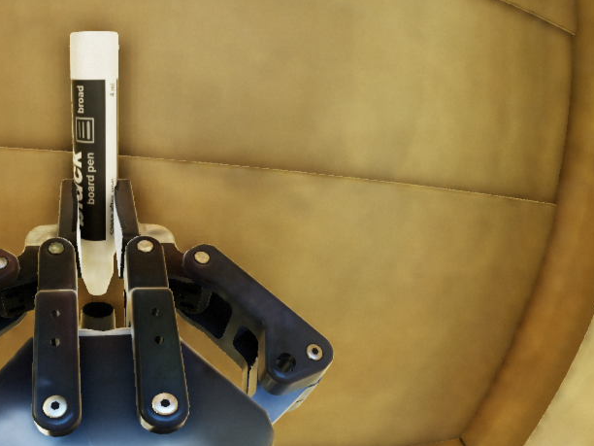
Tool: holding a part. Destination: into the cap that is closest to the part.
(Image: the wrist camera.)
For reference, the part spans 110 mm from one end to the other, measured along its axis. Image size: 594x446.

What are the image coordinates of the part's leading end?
[97, 290]
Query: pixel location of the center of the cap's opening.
[97, 309]
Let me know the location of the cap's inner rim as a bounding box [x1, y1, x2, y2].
[82, 302, 113, 318]
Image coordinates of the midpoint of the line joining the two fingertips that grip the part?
[95, 197]
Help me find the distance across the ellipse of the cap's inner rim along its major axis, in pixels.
32
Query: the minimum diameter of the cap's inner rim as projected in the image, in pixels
16
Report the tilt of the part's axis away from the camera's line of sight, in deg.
59
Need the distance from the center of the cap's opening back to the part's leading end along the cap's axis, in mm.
11.4
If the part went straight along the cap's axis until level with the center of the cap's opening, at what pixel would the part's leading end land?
[97, 312]
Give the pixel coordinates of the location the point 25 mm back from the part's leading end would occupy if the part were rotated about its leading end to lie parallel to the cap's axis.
[97, 239]
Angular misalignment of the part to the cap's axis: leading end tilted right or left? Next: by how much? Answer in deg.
1° right
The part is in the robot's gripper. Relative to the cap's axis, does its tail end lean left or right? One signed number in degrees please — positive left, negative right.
1
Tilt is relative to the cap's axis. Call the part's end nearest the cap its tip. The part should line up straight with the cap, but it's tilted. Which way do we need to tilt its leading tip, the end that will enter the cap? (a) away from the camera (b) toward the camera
b
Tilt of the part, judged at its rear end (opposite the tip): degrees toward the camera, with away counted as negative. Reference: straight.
3°
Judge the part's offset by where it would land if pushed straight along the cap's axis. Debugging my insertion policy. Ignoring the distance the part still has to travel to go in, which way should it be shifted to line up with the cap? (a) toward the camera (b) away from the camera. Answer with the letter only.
b
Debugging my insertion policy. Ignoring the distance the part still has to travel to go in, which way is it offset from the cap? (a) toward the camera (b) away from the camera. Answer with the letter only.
a
